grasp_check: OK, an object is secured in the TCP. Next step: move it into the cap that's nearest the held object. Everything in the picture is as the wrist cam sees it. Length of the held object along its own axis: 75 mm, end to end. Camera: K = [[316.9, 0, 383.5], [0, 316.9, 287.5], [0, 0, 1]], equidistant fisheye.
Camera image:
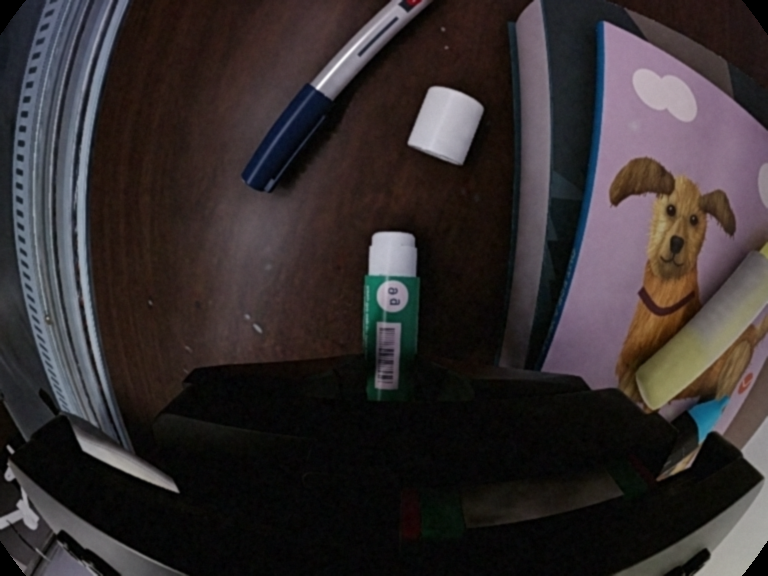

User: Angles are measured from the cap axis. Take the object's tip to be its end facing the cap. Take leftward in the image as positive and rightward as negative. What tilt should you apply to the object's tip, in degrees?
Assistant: -19°

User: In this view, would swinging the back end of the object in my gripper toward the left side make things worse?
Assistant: No

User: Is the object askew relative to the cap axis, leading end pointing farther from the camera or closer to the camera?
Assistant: farther

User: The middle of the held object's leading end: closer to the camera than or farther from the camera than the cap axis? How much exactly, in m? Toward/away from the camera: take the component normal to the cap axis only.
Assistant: Can't tell exactly from this view: somewhere between 0.0190 m closer and 0.0060 m farther. A closer look or another angle would help.
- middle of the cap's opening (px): [434, 154]
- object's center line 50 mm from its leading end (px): [388, 375]
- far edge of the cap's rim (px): [434, 155]
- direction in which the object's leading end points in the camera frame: [0.04, -1.00, -0.03]
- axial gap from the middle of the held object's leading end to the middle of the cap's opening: 0.0310 m
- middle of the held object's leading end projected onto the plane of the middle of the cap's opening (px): [425, 151]
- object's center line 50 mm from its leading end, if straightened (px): [351, 347]
